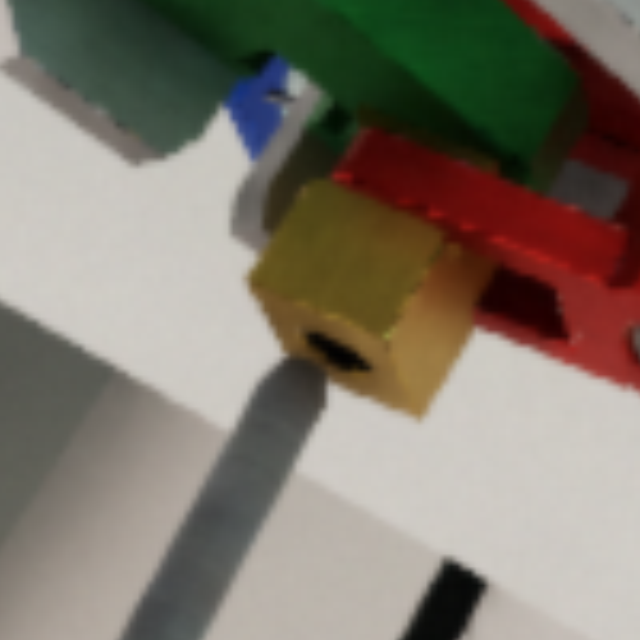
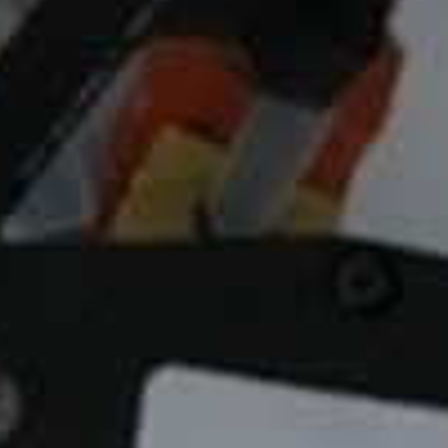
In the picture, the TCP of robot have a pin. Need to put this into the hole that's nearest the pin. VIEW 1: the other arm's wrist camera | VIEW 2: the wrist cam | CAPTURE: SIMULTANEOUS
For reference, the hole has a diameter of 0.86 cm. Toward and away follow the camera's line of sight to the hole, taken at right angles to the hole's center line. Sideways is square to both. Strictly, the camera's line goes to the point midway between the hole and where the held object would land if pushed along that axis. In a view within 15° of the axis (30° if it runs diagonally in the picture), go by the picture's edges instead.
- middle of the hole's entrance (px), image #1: [336, 353]
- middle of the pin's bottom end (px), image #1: [308, 364]
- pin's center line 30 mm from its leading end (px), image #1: [193, 578]
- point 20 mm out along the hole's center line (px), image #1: [253, 490]
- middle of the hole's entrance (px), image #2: [232, 223]
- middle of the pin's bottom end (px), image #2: [230, 224]
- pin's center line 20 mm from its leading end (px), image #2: [283, 129]
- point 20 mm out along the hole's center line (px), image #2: [285, 140]
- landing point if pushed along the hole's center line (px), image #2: [223, 235]
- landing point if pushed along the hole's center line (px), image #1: [319, 345]
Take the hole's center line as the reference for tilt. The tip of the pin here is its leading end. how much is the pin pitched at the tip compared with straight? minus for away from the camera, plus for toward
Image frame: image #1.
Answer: -2°
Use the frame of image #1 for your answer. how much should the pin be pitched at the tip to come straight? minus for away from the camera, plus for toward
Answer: +2°
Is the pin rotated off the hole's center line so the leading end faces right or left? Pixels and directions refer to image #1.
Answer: left
